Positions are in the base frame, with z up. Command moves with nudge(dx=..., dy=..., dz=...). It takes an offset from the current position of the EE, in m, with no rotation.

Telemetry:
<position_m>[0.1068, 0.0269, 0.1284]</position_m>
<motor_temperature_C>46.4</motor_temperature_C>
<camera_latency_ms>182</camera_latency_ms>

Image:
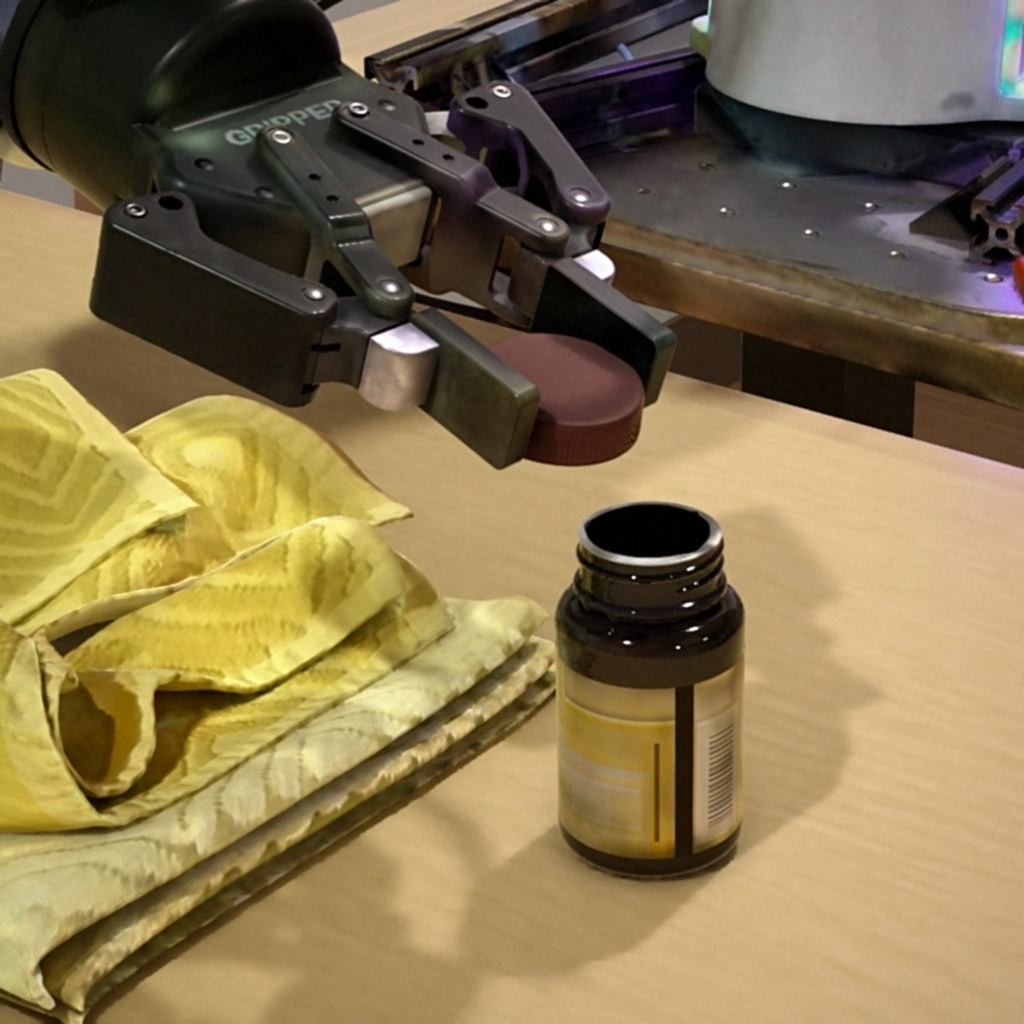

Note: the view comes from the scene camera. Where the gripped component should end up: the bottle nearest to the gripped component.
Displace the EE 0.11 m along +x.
nudge(dx=0.1100, dy=0.0000, dz=0.0000)
